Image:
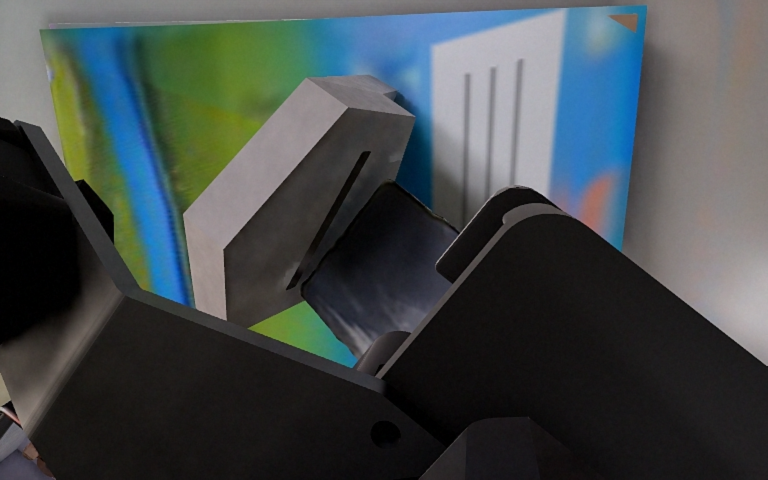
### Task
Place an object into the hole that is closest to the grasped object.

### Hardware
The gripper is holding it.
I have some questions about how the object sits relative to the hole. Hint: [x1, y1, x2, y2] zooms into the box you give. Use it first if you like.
[270, 100, 500, 330]
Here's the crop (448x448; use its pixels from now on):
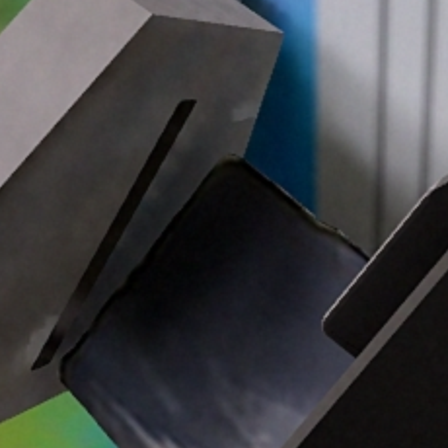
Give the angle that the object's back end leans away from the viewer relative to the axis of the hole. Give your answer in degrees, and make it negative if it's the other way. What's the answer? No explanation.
+3
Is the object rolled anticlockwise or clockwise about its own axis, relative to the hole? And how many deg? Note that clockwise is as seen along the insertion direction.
9 degrees clockwise
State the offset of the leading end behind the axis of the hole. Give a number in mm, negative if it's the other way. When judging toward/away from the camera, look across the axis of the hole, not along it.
+4
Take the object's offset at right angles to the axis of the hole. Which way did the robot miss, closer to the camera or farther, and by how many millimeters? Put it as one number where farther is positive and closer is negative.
+4 mm
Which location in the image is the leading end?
(134, 262)
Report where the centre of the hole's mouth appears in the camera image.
(109, 242)
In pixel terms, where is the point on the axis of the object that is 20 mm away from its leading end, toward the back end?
(219, 339)
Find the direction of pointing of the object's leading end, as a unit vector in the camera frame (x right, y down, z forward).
[-0.73, -0.65, 0.21]
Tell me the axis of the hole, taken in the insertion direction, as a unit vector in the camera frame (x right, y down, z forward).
[-0.76, -0.59, 0.25]
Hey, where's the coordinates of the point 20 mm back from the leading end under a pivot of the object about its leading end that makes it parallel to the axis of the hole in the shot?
(222, 333)
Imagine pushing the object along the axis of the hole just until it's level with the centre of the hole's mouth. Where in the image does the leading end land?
(115, 247)
